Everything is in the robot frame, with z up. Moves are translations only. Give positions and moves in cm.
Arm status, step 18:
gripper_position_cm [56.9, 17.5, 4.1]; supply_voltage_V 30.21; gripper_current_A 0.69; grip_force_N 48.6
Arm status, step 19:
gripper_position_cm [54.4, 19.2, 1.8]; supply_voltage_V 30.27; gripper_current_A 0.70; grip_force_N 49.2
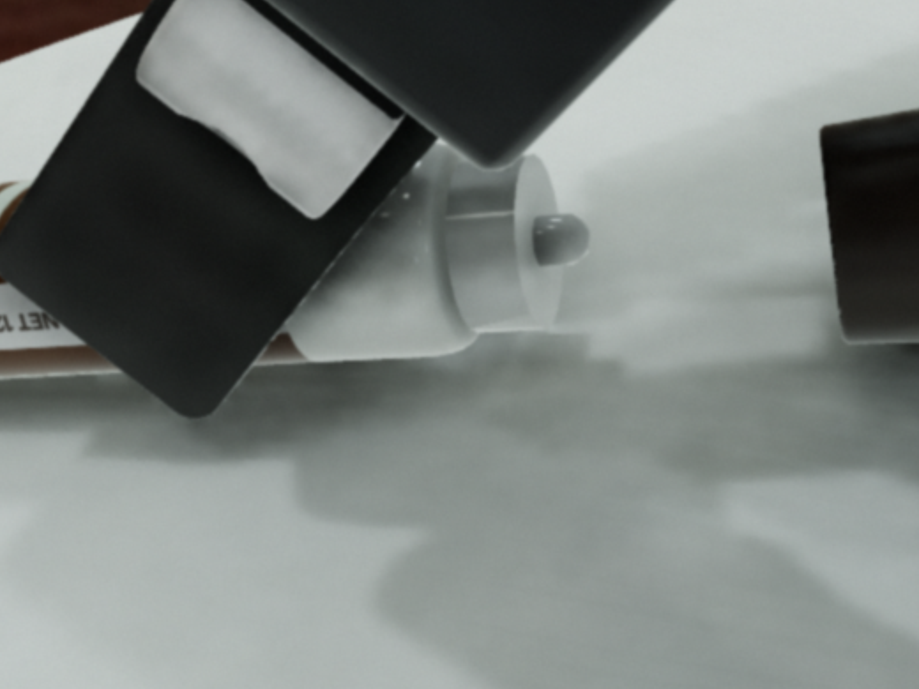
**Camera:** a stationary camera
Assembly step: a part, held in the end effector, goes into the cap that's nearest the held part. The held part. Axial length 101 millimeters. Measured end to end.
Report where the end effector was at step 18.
[56.9, 17.5, 4.1]

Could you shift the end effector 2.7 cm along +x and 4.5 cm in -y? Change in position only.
[2.7, -4.5, 0.0]
